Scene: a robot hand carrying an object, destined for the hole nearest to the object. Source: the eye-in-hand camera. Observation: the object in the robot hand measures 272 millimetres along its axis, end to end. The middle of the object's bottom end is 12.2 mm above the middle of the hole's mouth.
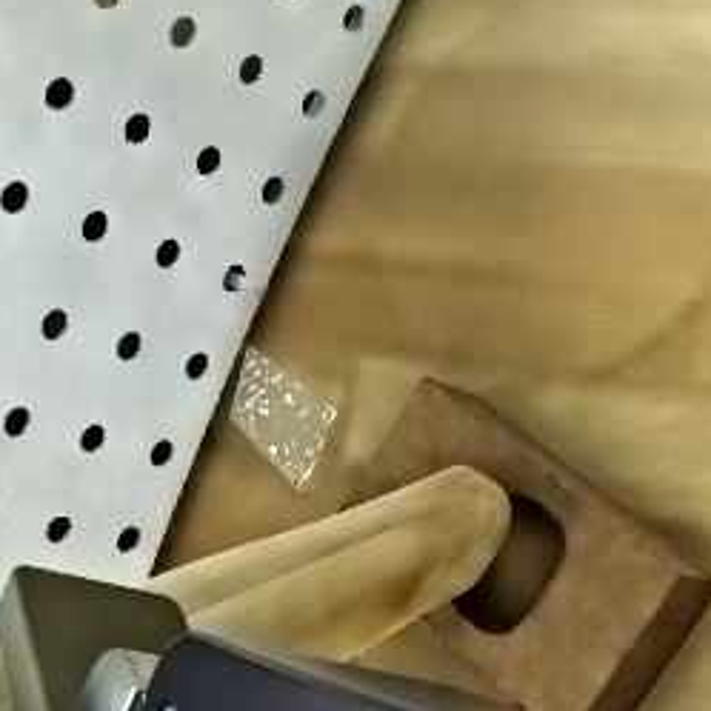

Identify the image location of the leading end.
(458,529)
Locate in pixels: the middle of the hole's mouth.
(505,564)
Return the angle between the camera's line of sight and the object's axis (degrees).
22°
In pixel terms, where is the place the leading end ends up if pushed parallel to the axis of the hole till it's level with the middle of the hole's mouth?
(487,535)
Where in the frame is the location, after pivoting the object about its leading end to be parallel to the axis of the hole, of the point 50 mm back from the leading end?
(314,501)
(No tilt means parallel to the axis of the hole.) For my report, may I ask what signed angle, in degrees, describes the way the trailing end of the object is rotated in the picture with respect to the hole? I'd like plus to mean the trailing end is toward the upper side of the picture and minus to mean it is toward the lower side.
-13°
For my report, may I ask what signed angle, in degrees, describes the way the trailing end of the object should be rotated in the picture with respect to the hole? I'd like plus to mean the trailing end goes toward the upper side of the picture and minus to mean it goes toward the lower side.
+13°
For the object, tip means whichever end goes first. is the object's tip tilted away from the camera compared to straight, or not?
yes
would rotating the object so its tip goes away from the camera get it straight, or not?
no
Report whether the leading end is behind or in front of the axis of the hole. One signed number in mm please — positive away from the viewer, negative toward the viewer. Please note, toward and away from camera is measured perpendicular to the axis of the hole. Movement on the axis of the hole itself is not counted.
5.7
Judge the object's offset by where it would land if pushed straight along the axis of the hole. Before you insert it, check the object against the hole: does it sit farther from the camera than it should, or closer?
Farther
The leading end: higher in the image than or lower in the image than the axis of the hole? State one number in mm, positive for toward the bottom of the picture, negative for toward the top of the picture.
-5.4
